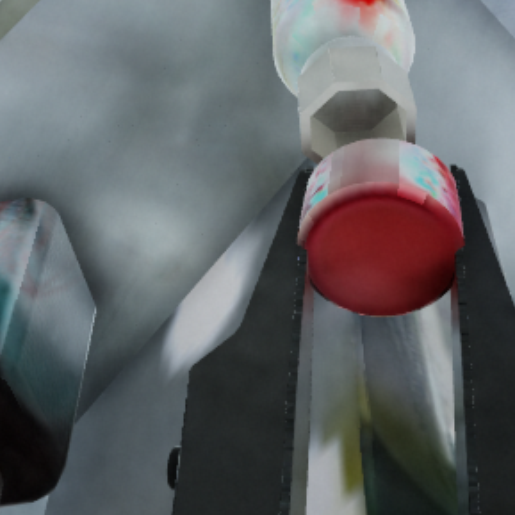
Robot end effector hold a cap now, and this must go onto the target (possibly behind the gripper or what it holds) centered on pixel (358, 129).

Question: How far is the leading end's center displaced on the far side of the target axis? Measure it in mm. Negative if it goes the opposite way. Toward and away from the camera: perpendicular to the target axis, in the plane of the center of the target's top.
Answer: 10.4
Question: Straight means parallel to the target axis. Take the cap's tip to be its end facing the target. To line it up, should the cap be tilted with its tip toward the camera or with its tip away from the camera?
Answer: Tilt it 6° with its tip toward the camera.
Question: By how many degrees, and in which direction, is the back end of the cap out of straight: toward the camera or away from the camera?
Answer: 6°, toward the camera
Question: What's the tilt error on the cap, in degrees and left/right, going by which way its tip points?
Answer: 7° right
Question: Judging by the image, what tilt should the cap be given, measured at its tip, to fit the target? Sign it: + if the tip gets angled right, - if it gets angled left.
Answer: -7°
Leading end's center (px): [382, 203]
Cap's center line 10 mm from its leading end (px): [380, 244]
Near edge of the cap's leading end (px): [371, 136]
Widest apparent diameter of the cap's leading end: 156 px
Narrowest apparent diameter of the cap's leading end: 129 px
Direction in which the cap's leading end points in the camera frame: [0.05, -0.49, 0.87]
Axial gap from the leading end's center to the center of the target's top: 4.6 mm
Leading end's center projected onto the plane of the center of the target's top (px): [378, 184]
